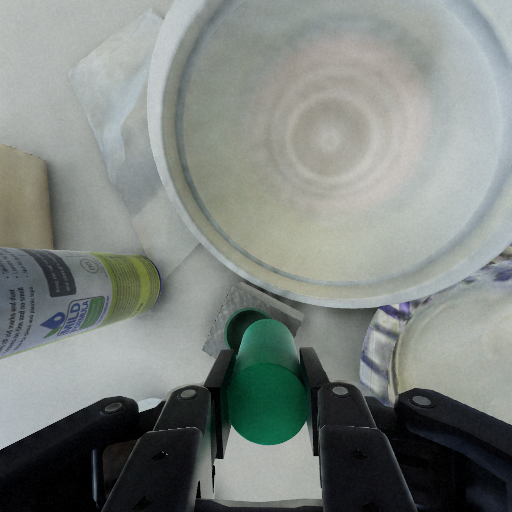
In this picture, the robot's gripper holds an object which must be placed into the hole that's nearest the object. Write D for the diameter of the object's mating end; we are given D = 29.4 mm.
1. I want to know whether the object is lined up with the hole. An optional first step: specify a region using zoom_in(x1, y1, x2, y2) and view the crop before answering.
zoom_in(190, 290, 350, 450)
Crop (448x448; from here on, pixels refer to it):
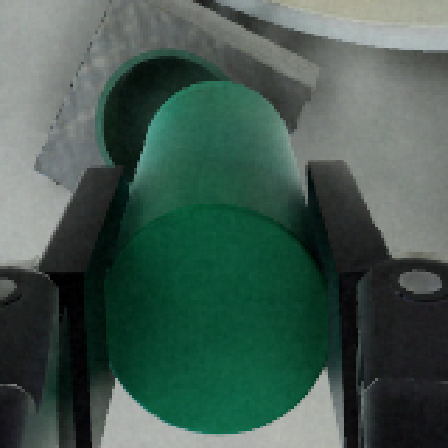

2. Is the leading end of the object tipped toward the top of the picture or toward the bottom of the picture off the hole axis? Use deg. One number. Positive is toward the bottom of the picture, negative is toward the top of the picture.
-3.1

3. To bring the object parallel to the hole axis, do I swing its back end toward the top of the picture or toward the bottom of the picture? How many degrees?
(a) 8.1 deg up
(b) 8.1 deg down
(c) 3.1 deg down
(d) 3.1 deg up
d

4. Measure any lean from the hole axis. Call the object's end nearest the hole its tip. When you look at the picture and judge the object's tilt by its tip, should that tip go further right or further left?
The tip should go further right.

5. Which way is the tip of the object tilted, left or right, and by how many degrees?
Left, 9.7 degrees

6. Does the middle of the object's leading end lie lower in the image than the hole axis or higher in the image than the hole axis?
Lower

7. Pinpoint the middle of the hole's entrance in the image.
(170,128)

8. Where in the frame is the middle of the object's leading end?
(217,152)

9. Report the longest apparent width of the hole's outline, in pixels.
145

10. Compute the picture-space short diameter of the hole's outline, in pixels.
135

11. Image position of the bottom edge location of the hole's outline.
(170,199)

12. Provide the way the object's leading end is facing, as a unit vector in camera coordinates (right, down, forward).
[0.05, -0.03, 1.00]

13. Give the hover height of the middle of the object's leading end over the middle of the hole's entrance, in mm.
11.8
